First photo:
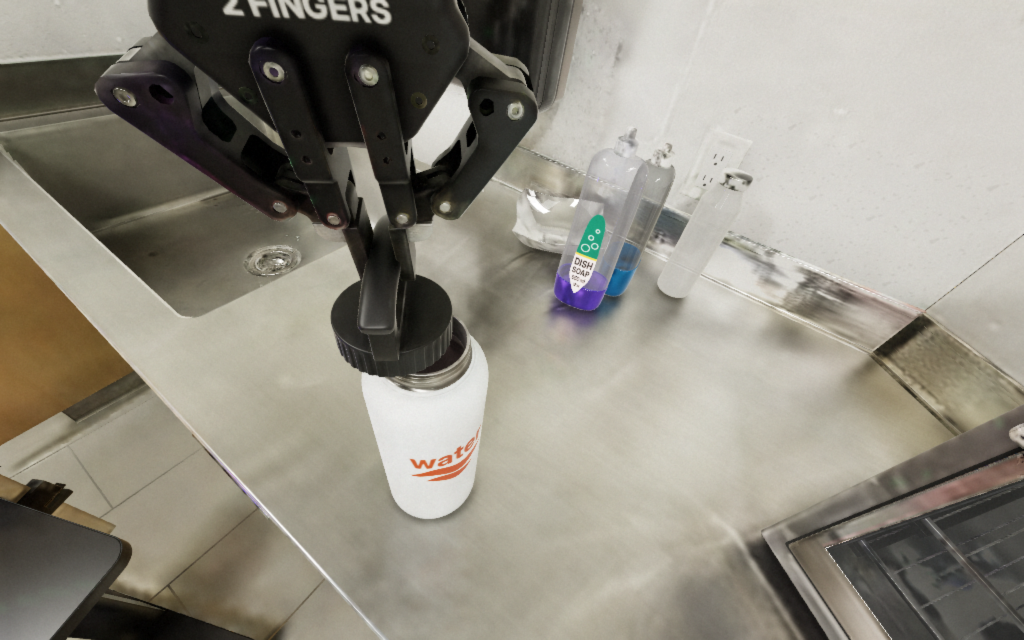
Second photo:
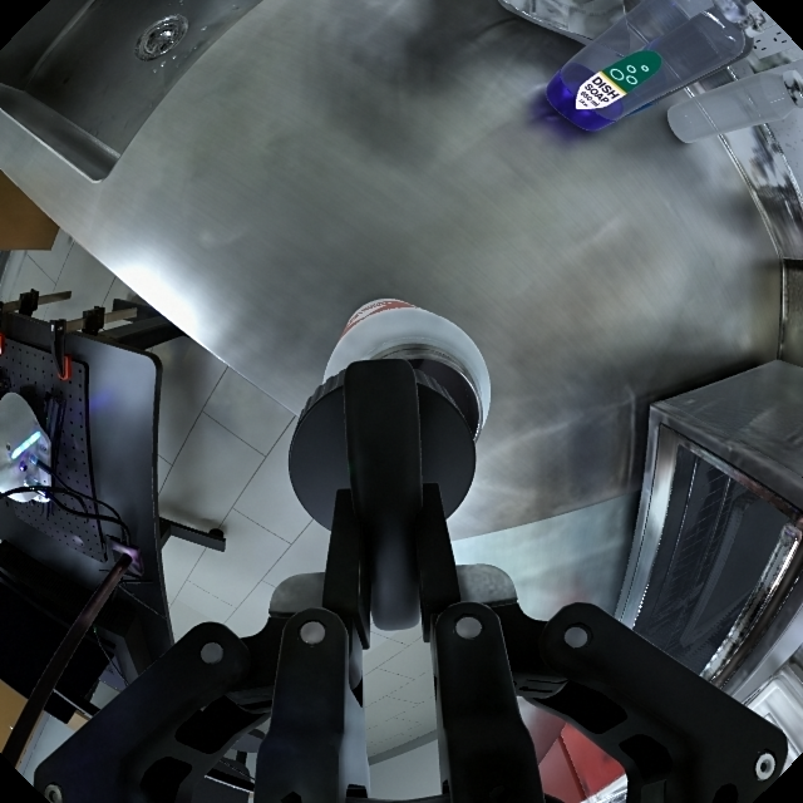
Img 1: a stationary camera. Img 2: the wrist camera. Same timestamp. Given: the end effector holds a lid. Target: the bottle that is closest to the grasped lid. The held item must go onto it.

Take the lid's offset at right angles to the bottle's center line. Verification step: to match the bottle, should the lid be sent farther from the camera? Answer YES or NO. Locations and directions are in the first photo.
YES
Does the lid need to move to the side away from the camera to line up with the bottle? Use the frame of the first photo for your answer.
Yes
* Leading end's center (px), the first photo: (396, 332)
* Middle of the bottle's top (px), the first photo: (425, 338)
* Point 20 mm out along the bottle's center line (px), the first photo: (423, 317)
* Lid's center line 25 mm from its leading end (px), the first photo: (392, 303)
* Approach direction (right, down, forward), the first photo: [-0.13, 0.69, 0.71]
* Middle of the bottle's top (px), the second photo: (417, 422)
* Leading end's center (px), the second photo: (380, 444)
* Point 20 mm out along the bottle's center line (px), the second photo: (424, 441)
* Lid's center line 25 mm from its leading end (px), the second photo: (383, 475)
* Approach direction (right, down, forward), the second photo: [-0.09, -0.31, 0.95]
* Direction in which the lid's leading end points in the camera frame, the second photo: [-0.09, -0.31, 0.95]
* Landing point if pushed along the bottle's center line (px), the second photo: (379, 434)
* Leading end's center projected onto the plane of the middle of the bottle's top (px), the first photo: (398, 343)
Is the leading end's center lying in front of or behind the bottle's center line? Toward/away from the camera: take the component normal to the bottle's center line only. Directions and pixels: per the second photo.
Behind
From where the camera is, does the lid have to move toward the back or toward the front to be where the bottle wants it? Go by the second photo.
front
